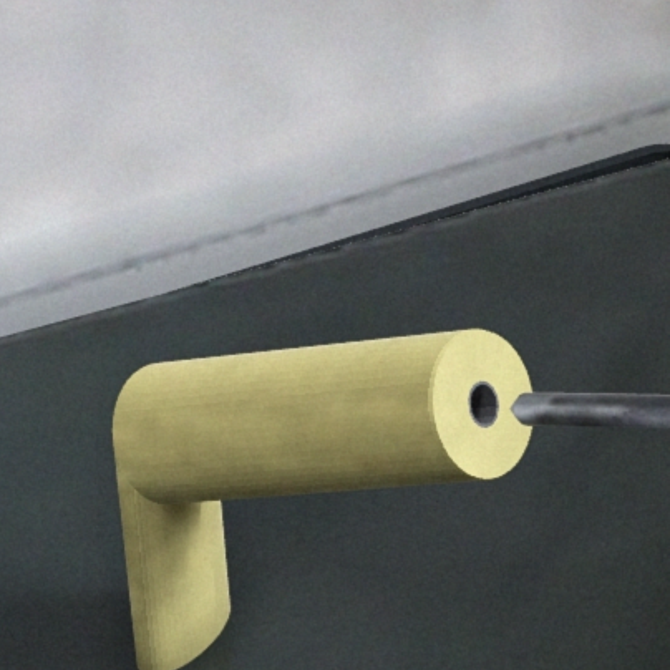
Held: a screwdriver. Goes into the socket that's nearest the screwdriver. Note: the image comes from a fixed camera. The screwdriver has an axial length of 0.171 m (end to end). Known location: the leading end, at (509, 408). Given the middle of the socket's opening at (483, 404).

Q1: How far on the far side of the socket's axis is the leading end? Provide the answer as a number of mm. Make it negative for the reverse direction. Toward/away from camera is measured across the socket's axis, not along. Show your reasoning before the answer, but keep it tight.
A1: Leading end at (509, 408), socket at (483, 404)
Gap along the axis ≈ 10.6 mm
Pushed straight in, it lands at (441, 414)
Its miss has a component of 42.9 px nearer to the camera
Scale that way ≈ 5.76 px/mm
Offset = 42.9 / 5.76 = 7.4 mm
Final answer: -7.4
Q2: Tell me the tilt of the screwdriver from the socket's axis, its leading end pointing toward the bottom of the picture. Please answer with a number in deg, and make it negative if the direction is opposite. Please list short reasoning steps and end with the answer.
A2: Leading end at (509, 408)
20 mm back along its center line: (624, 409)
If it were straight, that would be at (642, 396)
The difference has a component of 10.9 px toward the bottom of the picture
At about 8.94 px/mm, that's 10.9 / 8.94 = 1.2 mm
Its back end leans asin(1.2 / 20) = 3° that way, so its leading end points toward the top of the picture
Final answer: -3
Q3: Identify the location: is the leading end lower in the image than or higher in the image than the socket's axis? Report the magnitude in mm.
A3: lower, 0.8 mm
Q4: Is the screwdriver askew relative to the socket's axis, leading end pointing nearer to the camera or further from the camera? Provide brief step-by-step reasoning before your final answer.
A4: If it were straight, the screwdriver would be seen about 48° from end-on
It's seen about 40° from end-on
Its back end leans 48 - 40 = 8° nearer to the camera, so its leading end points further from the camera
Final answer: further
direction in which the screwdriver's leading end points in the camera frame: [-0.56, -0.02, 0.83]
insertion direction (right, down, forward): [-0.67, 0.05, 0.74]
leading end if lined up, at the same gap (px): (551, 398)
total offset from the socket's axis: 7.5 mm
